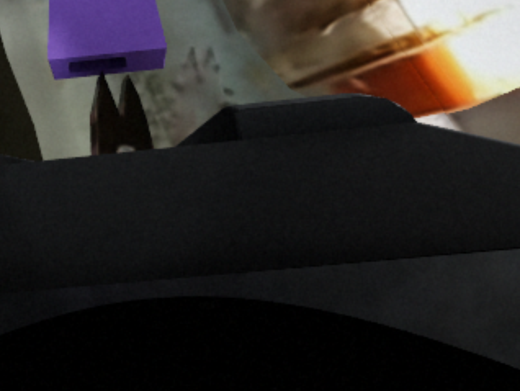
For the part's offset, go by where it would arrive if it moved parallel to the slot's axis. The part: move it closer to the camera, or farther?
Closer

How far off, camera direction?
3.3 mm too far from the camera.

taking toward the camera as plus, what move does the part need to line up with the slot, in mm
+3.3 mm

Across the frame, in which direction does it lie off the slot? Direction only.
right

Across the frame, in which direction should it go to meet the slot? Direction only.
left

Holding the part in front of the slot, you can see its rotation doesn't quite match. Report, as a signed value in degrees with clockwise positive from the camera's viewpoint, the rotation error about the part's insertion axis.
+24 degrees

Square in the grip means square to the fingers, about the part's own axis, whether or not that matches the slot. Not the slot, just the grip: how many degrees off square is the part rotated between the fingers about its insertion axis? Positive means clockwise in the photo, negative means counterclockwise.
27°

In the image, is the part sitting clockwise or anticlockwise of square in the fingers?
clockwise

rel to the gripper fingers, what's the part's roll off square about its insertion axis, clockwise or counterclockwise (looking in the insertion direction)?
clockwise
